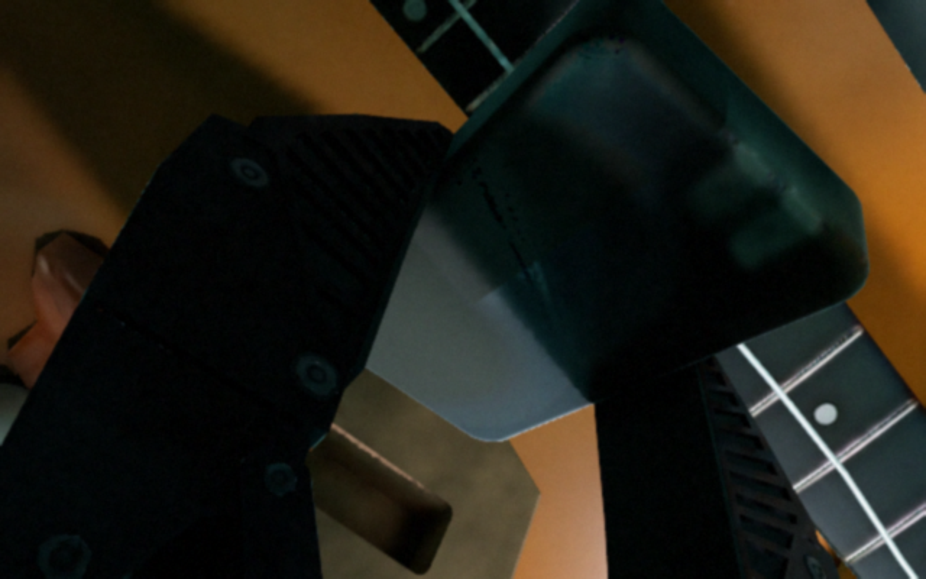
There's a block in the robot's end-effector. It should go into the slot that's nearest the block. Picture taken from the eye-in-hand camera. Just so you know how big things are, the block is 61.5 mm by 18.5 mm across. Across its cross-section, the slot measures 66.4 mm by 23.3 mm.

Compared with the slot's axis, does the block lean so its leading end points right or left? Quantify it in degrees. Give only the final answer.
left, 5.4°

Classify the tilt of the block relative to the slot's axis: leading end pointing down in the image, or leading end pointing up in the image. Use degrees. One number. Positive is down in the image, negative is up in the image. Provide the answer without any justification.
-6.0

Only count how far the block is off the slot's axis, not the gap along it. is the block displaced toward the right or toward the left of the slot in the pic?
toward the right

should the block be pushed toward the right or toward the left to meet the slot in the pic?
toward the left

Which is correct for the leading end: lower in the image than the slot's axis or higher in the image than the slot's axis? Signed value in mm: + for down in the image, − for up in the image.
-19.3

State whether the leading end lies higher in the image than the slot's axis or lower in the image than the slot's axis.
higher

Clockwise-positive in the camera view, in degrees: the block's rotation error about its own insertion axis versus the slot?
-7.0°

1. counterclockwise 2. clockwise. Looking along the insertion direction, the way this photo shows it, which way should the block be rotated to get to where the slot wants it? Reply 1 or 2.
2

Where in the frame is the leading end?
[406, 362]

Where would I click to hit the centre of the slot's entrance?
[346, 477]

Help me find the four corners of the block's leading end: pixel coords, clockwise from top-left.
[334, 278], [495, 390], [478, 444], [303, 329]

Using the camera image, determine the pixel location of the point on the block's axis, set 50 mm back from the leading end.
[526, 282]

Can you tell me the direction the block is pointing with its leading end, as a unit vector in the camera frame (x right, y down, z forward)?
[-0.55, 0.41, 0.73]

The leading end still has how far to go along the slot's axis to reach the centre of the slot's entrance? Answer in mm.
35.9 mm

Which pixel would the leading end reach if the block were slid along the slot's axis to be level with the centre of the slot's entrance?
[357, 415]
